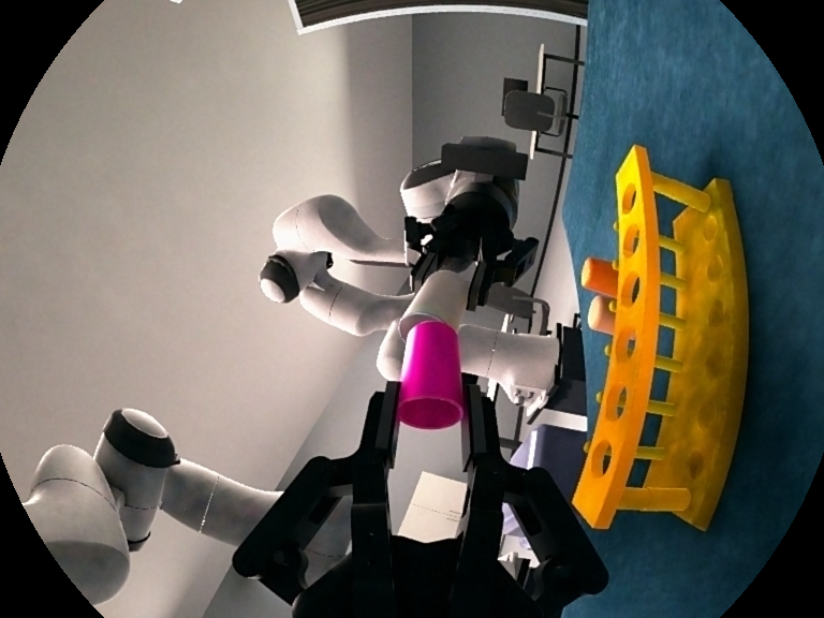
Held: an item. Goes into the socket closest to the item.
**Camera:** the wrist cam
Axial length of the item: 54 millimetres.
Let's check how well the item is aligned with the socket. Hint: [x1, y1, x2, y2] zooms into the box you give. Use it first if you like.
[310, 250, 520, 460]
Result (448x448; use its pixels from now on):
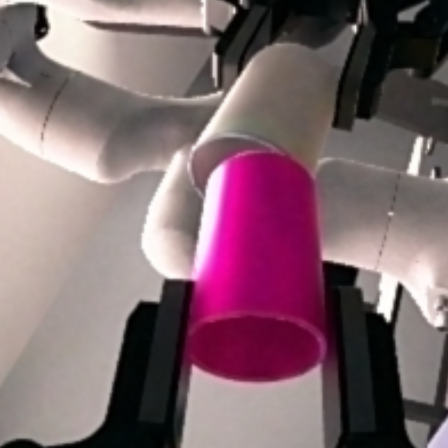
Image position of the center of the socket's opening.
(246, 182)
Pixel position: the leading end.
(262, 183)
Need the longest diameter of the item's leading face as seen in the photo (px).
99 px
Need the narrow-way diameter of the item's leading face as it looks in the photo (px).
69 px
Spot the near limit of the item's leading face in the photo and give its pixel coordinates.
(276, 148)
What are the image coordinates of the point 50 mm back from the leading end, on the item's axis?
(256, 342)
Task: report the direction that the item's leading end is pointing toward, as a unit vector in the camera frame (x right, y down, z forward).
[0.07, -0.65, 0.75]
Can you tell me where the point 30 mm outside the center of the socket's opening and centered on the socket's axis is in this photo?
(211, 260)
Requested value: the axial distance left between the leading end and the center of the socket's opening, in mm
3.8 mm
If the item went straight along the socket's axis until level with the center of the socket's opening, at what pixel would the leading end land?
(266, 174)
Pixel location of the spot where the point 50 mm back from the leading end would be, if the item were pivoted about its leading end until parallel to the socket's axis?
(198, 331)
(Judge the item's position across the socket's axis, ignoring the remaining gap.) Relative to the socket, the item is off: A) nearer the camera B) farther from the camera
A
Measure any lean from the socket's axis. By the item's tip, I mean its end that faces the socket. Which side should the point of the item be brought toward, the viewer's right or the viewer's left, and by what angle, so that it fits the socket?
The viewer's right, 15°
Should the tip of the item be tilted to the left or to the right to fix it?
The tip should be tilted to the right.
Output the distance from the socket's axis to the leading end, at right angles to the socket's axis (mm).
7.6 mm
